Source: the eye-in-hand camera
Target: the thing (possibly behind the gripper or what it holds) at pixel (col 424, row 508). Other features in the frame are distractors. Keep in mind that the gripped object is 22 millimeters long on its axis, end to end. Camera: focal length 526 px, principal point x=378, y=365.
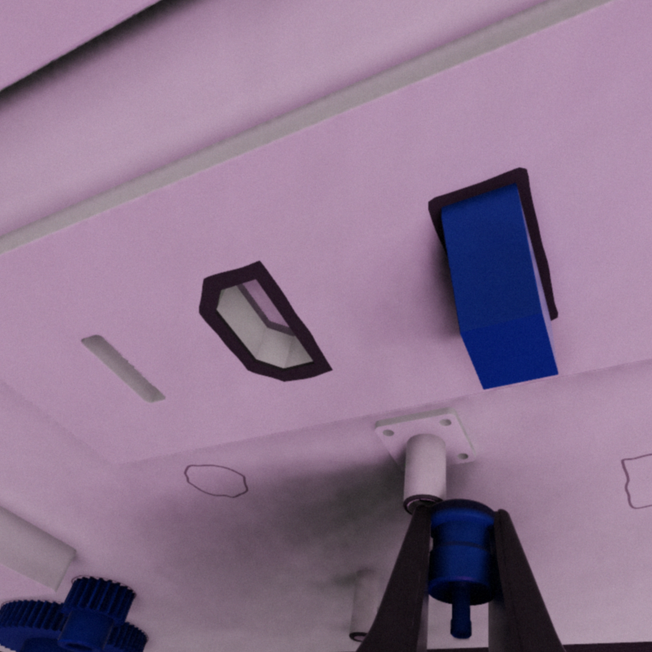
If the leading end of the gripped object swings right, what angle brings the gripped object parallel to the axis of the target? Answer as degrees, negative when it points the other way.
-2
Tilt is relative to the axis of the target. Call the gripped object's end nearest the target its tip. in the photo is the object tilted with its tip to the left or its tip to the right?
right
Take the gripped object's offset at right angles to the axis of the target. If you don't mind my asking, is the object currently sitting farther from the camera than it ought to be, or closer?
farther
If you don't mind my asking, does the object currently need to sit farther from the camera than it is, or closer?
closer
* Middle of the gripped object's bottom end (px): x=461, y=515
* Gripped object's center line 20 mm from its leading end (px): x=461, y=625
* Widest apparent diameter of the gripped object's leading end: 72 px
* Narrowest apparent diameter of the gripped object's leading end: 34 px
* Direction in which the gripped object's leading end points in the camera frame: [0.11, -0.72, 0.68]
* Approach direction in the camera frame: [0.08, -0.72, 0.69]
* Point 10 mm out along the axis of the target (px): x=423, y=558
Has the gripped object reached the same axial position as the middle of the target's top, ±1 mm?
Yes
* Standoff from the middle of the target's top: 0.5 mm
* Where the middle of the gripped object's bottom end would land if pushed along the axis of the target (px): x=461, y=513
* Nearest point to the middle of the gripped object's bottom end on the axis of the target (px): x=424, y=510
